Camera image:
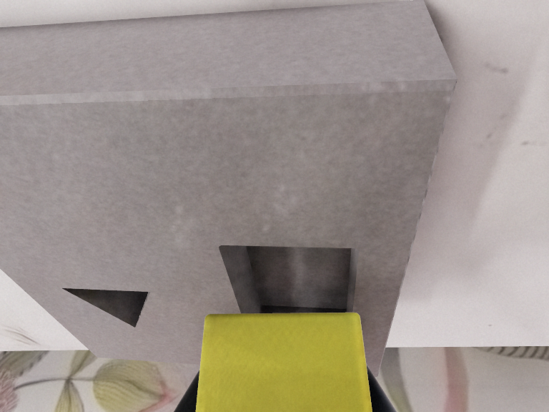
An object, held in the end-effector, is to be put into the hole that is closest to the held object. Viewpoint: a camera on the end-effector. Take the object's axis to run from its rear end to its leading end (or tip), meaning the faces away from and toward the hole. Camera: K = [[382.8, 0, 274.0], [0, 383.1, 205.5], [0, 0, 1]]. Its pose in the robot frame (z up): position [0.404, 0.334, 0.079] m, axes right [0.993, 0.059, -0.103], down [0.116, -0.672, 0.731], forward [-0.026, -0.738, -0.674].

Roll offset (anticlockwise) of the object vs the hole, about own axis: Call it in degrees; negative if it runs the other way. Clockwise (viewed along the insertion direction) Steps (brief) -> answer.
Across its leading end, its midline runs from [223, 349] to [341, 348]
Matched to the hole, that would run from [224, 350] to [341, 346]
So it's rolled about 5° clockwise
Answer: -5
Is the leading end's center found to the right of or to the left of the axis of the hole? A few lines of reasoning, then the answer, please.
Leading end at [282, 348], hole at [294, 312]
Gap along the axis ≈ 10.3 mm
Pushed straight in, it lands at [285, 311]
Its miss has a component of 9.0 px to the left
Scale that way ≈ 3.7 px/mm
Offset = 9.0 / 3.7 = 2.4 mm
Answer: left
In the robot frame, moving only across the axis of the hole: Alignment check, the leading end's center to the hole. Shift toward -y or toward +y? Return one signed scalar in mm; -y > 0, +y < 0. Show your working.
Move to the right ≈ 2.4 mm, along [1.00, 0.05, 0.00]
Move away from the viewer ≈ 0.1 mm, along [0.05, -1.00, 0.00]
y: 2.4 × 0.05 + 0.1 × -1.0 = 0.0 mm
Answer: 0.0
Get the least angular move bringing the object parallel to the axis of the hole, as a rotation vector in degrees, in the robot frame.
[-9, -7, 0]
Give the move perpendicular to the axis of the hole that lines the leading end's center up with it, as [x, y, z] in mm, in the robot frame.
[2.4, 0.1, 0.0]
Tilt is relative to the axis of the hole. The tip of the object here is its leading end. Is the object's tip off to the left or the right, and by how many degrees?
The left, 6°
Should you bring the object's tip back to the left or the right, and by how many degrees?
The right, 6°
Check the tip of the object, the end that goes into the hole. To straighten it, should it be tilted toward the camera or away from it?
Away from it
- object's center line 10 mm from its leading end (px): [283, 392]
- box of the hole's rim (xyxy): [217, 245, 359, 358]
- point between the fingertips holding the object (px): [282, 373]
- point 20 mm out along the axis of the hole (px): [289, 390]
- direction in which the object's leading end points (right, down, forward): [0.00, -0.83, 0.55]
